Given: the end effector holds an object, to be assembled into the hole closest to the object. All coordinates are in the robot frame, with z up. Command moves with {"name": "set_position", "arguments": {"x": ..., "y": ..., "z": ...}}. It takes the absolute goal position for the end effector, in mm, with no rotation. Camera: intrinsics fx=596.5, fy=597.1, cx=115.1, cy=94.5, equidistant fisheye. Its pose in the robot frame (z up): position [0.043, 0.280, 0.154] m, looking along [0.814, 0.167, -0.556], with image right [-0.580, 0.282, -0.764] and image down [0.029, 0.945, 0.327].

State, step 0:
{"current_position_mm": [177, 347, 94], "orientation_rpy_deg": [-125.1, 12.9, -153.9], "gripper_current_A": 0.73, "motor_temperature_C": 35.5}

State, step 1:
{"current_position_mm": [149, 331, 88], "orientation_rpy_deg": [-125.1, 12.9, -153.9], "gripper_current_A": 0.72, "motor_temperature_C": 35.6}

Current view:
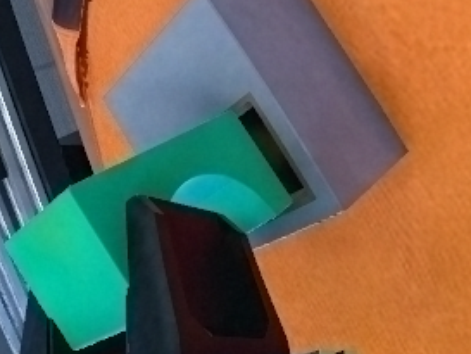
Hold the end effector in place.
{"name": "set_position", "arguments": {"x": 149, "y": 331, "z": 88}}

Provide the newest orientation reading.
[-125.1, 12.9, -153.9]

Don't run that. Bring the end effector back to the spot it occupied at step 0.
{"name": "set_position", "arguments": {"x": 177, "y": 347, "z": 94}}
